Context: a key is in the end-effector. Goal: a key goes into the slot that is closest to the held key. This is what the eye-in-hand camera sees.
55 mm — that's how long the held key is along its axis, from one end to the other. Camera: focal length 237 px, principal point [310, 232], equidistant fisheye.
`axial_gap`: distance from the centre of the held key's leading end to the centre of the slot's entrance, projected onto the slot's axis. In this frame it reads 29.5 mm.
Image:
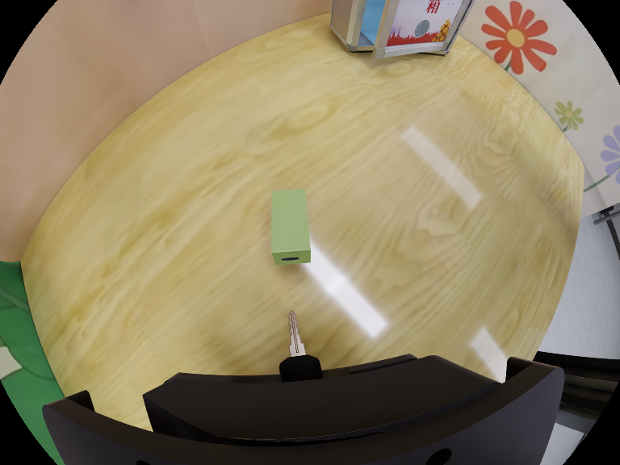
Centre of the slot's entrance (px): [290, 259]
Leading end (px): [291, 310]
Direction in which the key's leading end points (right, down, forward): [-0.16, -0.85, 0.50]
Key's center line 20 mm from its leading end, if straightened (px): [293, 347]
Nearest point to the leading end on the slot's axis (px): [292, 309]
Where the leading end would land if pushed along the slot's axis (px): [288, 260]
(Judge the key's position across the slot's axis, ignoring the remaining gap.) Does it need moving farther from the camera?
No.
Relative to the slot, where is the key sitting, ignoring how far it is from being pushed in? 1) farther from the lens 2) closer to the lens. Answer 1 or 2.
1
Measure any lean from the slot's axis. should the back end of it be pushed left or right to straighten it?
left
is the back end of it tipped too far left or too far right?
right
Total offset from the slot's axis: 2.2 mm
